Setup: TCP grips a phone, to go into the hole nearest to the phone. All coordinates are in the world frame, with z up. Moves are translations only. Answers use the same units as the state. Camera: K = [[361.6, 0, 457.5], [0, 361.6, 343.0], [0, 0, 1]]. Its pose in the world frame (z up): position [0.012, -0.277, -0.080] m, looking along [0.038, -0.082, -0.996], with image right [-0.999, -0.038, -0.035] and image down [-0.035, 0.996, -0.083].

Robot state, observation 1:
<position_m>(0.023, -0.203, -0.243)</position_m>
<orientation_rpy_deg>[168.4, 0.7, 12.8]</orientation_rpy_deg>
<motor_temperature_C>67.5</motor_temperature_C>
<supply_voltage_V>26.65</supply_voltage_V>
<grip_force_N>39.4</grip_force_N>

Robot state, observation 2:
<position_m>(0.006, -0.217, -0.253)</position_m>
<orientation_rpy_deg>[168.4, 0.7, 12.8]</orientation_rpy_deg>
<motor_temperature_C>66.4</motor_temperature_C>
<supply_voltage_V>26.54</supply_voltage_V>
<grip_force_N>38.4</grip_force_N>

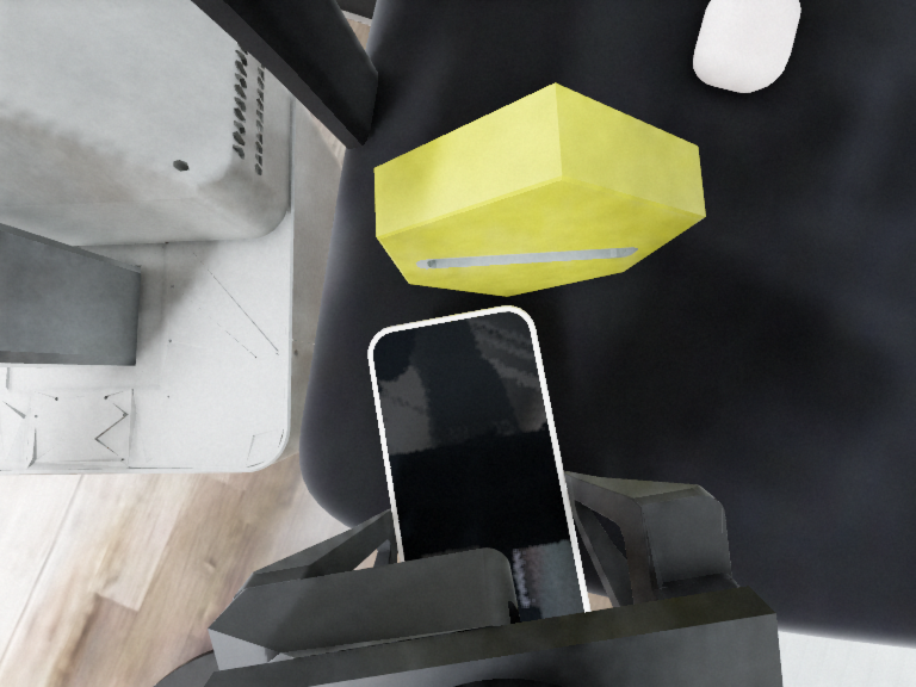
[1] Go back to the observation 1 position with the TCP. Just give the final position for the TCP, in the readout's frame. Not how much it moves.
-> (0.023, -0.203, -0.243)

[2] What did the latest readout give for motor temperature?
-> 66.4 C
